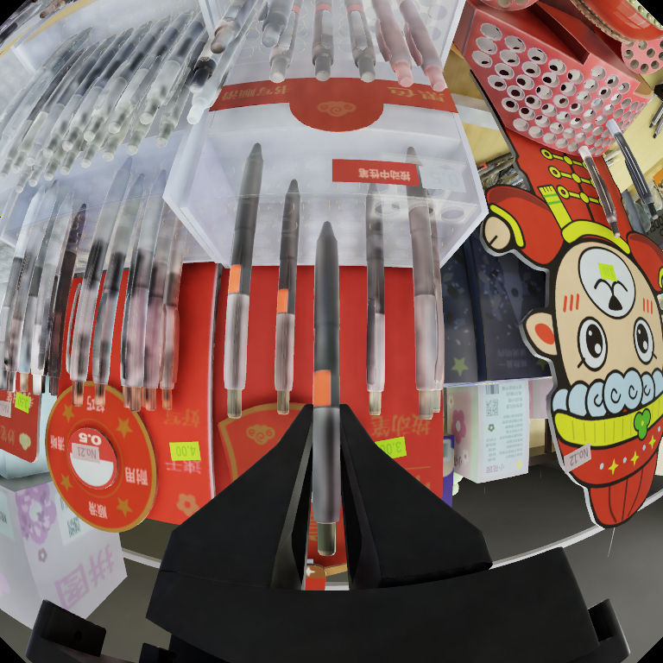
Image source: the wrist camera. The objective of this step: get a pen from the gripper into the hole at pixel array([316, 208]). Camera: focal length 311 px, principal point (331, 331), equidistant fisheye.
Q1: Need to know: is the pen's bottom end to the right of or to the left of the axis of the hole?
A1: Right
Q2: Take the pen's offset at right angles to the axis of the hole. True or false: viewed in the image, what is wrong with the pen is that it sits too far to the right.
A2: True
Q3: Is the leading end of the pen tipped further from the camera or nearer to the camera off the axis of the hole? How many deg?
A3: Further, 12 degrees
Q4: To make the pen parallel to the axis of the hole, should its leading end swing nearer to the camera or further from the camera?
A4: Nearer
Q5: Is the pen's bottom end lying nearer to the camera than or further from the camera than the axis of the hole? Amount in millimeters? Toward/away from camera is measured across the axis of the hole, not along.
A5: Further, 6.9 mm
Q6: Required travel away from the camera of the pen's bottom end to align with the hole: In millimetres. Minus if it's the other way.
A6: -6.9
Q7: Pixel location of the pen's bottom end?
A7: (327, 222)
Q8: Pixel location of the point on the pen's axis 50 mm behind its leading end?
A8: (326, 311)
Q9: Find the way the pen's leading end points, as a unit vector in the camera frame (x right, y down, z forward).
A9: [0.00, -0.91, 0.40]
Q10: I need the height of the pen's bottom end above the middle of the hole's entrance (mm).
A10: 3.9 mm
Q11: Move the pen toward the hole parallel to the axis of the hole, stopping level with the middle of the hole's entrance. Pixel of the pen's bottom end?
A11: (327, 216)
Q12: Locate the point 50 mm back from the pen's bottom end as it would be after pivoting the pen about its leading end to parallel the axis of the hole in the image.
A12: (326, 319)
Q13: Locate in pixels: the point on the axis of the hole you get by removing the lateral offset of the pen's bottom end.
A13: (316, 214)
